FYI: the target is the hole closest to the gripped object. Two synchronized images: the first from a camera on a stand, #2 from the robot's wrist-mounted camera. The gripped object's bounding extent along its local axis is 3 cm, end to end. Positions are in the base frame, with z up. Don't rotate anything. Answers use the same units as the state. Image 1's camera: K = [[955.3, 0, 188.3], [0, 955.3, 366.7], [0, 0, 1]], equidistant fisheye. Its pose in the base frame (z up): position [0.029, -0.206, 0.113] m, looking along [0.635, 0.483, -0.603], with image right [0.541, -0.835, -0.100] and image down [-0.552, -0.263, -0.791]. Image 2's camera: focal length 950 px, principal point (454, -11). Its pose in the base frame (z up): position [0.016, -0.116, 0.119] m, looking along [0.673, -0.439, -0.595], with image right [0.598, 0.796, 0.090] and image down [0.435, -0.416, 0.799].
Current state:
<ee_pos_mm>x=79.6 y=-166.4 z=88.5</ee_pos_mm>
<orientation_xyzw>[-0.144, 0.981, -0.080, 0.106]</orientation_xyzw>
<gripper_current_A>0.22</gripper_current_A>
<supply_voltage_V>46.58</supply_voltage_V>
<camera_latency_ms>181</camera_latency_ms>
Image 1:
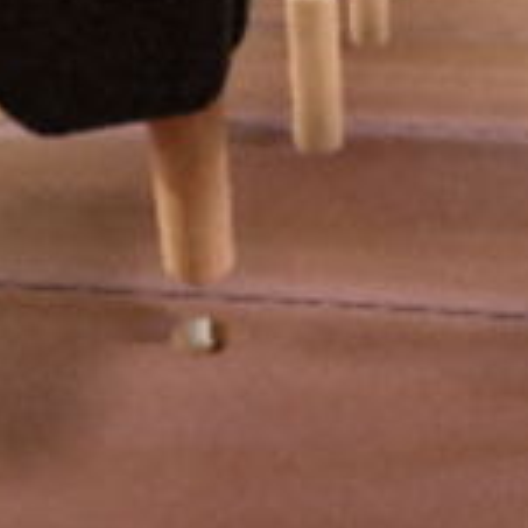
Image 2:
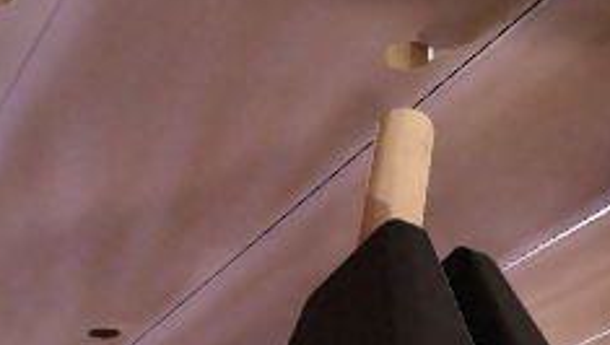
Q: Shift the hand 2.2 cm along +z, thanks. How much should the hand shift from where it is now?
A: x=0.0 y=0.0 z=22.0

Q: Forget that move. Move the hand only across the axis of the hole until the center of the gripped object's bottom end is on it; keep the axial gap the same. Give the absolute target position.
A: x=79.7 y=-165.7 z=88.5

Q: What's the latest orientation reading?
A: [-0.144, 0.981, -0.080, 0.106]
